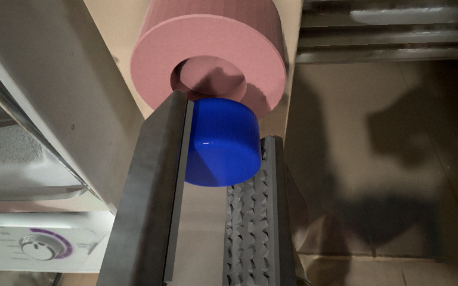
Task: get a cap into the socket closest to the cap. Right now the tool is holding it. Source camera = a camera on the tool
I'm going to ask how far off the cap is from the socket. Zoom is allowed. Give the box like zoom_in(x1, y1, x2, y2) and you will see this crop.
zoom_in(110, 0, 310, 200)
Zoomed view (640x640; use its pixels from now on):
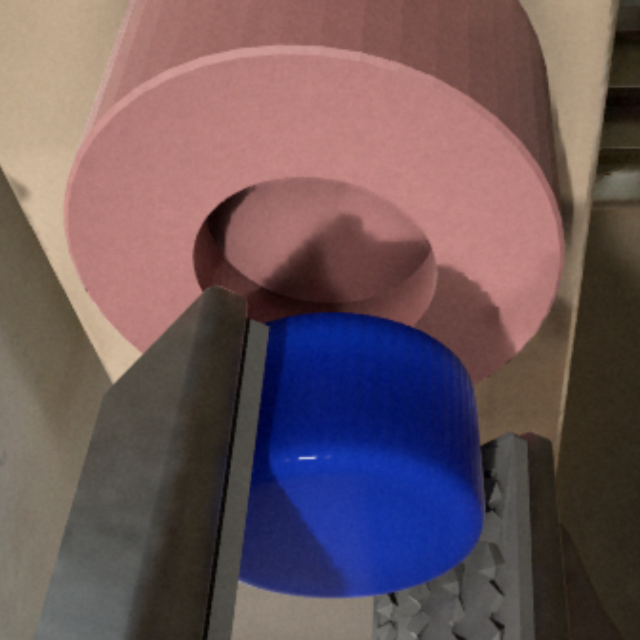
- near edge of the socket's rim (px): (323, 178)
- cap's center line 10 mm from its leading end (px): (335, 483)
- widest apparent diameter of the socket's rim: 245 px
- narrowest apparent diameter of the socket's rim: 175 px
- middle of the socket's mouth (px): (315, 275)
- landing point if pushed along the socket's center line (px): (348, 248)
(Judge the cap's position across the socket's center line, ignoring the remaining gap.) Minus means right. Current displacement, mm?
-3.9 mm
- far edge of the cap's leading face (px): (325, 481)
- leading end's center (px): (335, 407)
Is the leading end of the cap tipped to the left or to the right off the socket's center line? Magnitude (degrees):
4° left
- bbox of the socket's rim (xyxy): [193, 176, 437, 354]
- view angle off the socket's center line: 45°
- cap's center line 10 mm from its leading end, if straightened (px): (328, 483)
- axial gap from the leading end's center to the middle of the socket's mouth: 25.4 mm
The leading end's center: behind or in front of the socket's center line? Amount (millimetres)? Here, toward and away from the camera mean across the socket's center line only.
5.5 mm in front
